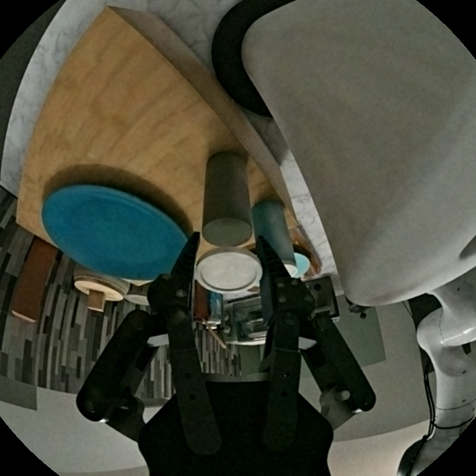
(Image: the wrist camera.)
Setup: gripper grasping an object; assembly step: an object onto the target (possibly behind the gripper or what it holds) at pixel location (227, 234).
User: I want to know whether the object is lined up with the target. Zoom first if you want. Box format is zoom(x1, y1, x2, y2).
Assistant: zoom(140, 170, 300, 330)
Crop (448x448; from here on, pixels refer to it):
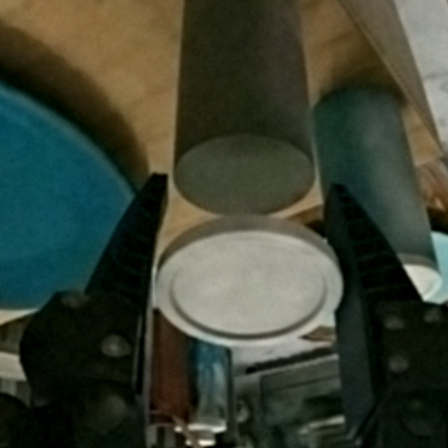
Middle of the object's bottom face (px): (247, 278)
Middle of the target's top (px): (244, 180)
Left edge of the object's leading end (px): (155, 279)
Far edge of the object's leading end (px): (248, 331)
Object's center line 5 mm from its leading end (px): (247, 296)
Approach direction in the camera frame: [-0.05, -0.82, 0.56]
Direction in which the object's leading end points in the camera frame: [-0.04, -0.66, 0.75]
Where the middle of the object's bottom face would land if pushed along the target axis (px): (245, 165)
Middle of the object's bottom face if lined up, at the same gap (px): (246, 291)
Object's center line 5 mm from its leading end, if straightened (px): (248, 298)

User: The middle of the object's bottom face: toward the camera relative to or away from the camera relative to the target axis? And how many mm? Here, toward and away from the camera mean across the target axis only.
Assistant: Toward, 7.0 mm

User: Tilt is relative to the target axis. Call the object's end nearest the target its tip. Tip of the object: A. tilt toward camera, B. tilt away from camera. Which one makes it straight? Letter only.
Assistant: A

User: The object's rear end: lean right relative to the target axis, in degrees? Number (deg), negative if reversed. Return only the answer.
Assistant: -1
